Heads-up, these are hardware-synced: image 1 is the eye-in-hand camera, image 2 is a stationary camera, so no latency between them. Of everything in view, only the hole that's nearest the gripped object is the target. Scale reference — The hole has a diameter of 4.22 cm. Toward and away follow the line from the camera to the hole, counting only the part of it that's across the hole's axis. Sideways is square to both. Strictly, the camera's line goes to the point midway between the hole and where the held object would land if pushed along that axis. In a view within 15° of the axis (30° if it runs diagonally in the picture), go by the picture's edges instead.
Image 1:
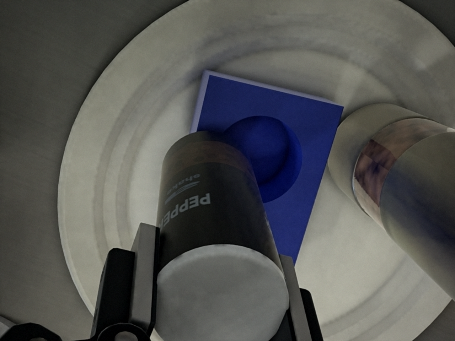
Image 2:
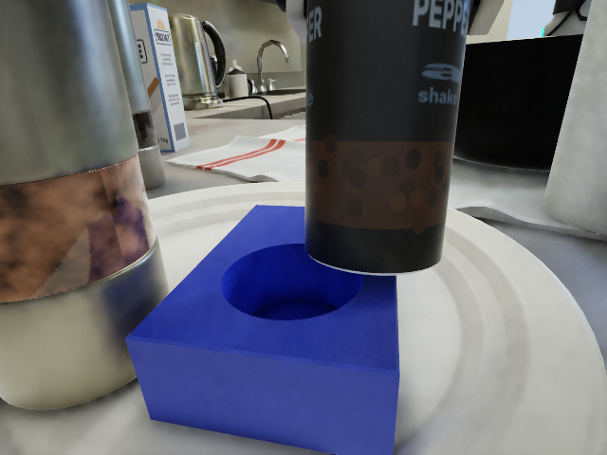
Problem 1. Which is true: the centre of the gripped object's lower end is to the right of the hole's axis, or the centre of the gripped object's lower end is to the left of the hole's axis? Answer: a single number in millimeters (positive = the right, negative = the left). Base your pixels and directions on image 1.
-22.5
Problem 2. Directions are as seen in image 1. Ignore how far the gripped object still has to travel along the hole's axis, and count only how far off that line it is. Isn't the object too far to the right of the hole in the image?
No
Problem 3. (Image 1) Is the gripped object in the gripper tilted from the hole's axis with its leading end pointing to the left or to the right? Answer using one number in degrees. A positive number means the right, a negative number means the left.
7
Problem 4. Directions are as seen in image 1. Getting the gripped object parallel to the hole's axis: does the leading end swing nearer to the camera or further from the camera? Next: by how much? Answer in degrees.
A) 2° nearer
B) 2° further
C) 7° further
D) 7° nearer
C
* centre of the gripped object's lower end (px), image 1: (206, 171)
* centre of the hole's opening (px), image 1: (257, 161)
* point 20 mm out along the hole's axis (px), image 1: (267, 174)
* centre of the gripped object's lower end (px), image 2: (370, 251)
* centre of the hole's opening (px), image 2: (292, 274)
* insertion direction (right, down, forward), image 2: [0.05, 0.91, 0.40]
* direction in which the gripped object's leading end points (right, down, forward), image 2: [-0.01, 0.97, 0.26]
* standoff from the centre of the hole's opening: 5.4 mm
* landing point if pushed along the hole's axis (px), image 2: (370, 266)
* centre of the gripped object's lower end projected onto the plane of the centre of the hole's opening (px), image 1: (205, 168)
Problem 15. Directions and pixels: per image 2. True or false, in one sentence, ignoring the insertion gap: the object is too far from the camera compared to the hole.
True, it is too far from the camera.
